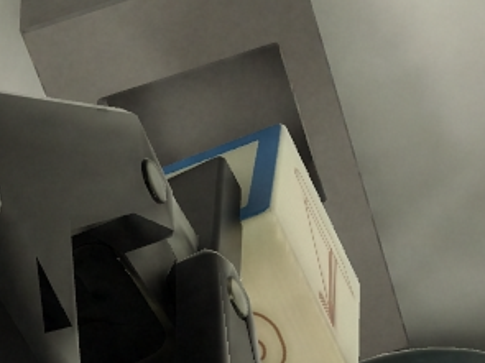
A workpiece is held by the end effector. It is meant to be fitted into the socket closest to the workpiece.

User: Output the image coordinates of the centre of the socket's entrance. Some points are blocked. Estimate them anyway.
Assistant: x=214, y=152
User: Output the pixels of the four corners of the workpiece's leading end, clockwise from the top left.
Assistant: x=107, y=186, x=284, y=119, x=361, y=284, x=189, y=343
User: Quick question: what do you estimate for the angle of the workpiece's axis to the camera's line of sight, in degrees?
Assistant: 27.9
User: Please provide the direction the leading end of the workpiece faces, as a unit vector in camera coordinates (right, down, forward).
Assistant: [0.10, -0.39, 0.92]
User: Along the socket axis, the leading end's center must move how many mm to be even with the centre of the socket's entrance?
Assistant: 26.7 mm
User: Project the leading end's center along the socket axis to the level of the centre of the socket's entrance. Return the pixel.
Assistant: x=216, y=155
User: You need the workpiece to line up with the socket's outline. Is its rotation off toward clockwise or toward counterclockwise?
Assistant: It's off toward counterclockwise.
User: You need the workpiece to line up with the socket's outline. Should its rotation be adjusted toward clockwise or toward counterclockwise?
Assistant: It should be adjusted toward clockwise.
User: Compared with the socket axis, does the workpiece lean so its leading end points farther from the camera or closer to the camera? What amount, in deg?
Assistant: 5.9° farther
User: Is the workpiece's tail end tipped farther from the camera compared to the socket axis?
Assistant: no
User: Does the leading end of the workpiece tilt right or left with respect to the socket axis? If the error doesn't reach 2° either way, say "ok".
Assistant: right
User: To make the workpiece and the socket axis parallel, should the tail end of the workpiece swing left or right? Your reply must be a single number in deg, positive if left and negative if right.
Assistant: -10.9
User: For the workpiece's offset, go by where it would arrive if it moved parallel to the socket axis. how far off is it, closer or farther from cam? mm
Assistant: farther, 0.6 mm
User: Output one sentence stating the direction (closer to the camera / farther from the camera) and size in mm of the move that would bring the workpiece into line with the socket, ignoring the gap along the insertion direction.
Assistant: Move it 0.6 mm closer to the camera.
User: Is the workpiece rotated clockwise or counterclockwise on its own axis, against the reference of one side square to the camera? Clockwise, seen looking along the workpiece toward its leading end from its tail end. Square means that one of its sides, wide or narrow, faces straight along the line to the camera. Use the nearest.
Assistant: counterclockwise
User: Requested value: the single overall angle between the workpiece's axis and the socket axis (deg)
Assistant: 12.4
